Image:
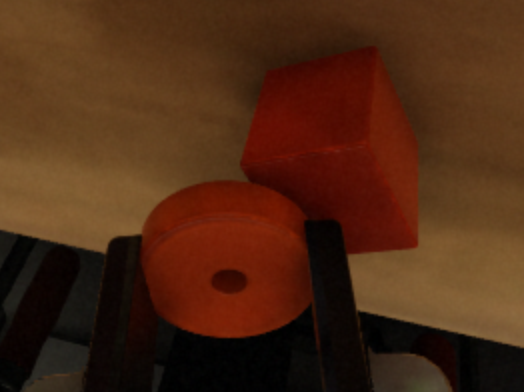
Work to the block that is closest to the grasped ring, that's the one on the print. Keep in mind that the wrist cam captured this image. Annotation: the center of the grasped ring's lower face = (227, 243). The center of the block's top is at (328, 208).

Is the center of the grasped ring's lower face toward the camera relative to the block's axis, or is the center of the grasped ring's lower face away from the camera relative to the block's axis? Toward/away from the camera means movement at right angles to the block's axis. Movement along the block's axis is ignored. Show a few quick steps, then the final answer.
Leading end at (227, 243), block at (328, 208)
Gap along the axis ≈ 8.6 mm
Pushed straight on, it lands at (236, 212)
Its miss has a component of 25.7 px away from the camera
Scale that way ≈ 2.93 px/mm
Offset = 25.7 / 2.93 = 8.8 mm
=> Away

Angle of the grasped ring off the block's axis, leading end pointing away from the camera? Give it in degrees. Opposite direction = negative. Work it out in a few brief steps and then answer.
Leading end at (227, 243)
10 mm back along its center line: (227, 281)
If it were straight, that would be at (215, 284)
The difference has a component of 4.0 px toward the camera
At about 2.75 px/mm, that's 4.0 / 2.75 = 1.5 mm
Its back end leans asin(1.5 / 10) = 9° that way, so its leading end points away from the camera
=> 9

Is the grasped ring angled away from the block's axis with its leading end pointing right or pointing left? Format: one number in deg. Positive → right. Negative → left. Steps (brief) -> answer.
Leading end at (227, 243)
10 mm back along its center line: (227, 281)
If it were straight, that would be at (215, 284)
The difference has a component of 10.6 px right
At about 4.99 px/mm, that's 10.6 / 4.99 = 2.1 mm
Its back end leans asin(2.1 / 10) = 12° that way, so its leading end points left
=> -12
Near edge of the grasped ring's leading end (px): (235, 178)
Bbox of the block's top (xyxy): [236, 142, 420, 262]
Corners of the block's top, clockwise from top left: (236, 165), (367, 142), (420, 251), (297, 262)
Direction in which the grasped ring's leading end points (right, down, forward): [0.03, -0.52, 0.85]
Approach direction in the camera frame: [0.26, -0.61, 0.75]
